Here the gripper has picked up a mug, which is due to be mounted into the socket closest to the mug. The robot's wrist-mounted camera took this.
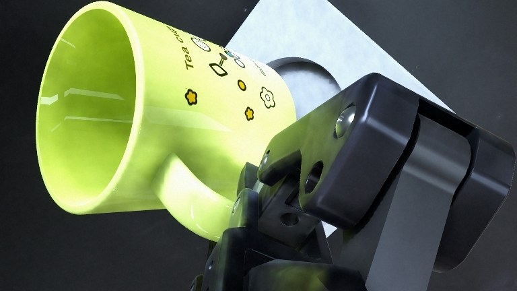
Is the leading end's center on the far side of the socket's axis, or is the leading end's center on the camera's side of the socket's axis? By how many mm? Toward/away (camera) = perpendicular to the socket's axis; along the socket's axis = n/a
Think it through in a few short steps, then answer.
Leading end at [238, 131], socket at [281, 127]
Gap along the axis ≈ 23.7 mm
Pushed straight in, it lands at [262, 136]
Its miss has a component of 17.3 px away from the camera
Scale that way ≈ 1.32 px/mm
Offset = 17.3 / 1.32 = 13.1 mm
Final answer: 13.1 mm to the far side

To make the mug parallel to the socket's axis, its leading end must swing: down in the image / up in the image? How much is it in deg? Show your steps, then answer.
Leading end at [238, 131]
50 mm back along its center line: [169, 120]
If it were straight, that would be at [174, 119]
The difference has a component of 1.6 px down in the image
At about 2.05 px/mm, that's 1.6 / 2.05 = 0.8 mm
Its back end leans asin(0.8 / 50) = 1° that way, so its leading end points up in the image
Final answer: 1° down

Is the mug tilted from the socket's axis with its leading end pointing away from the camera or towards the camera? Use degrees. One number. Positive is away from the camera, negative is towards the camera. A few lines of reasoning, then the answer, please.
If it were straight, the mug would be seen about 39° from end-on
It's seen about 43° from end-on
Its back end leans 43 - 39 = 4° away from the camera, so its leading end points towards the camera
Final answer: -4

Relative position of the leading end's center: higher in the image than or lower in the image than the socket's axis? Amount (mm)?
7.9 mm lower

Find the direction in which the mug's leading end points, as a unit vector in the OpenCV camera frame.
[0.64, 0.08, 0.77]
